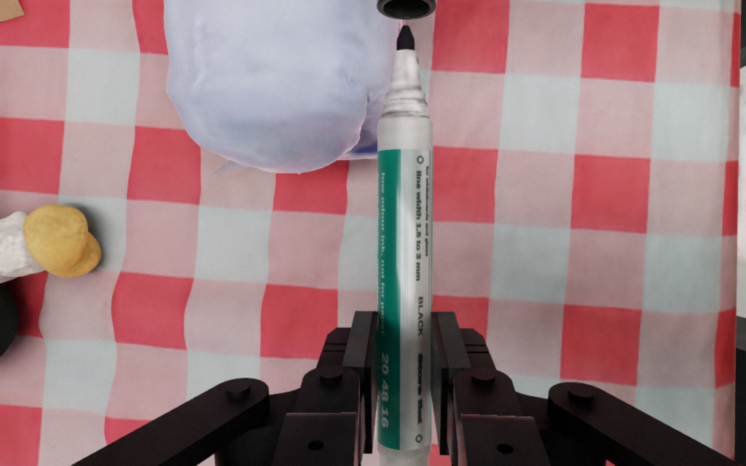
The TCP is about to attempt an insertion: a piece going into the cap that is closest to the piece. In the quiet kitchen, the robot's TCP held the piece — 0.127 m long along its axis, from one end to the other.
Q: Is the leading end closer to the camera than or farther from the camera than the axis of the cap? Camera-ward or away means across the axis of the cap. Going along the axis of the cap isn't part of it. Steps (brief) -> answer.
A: Leading end at (405, 25), cap at (406, 8)
Gap along the axis ≈ 3.0 mm
Pushed straight in, it lands at (405, 15)
Its miss has a component of 6.8 px farther from the camera
Scale that way ≈ 1.47 px/mm
Offset = 6.8 / 1.47 = 4.6 mm
Answer: Farther

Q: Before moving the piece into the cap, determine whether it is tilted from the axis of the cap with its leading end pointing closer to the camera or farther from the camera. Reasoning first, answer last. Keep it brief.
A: If it were straight, the piece would be seen about 69° from end-on
It's seen about 71° from end-on
Its tail end leans 71 - 69 = 2° farther from the camera, so its leading end points closer to the camera
Answer: Closer
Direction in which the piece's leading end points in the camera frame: [0.00, -1.00, -0.04]
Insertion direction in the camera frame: [0.02, -1.00, 0.00]
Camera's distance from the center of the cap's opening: 16.1 cm
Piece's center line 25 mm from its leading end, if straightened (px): (404, 114)
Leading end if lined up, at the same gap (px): (406, 19)
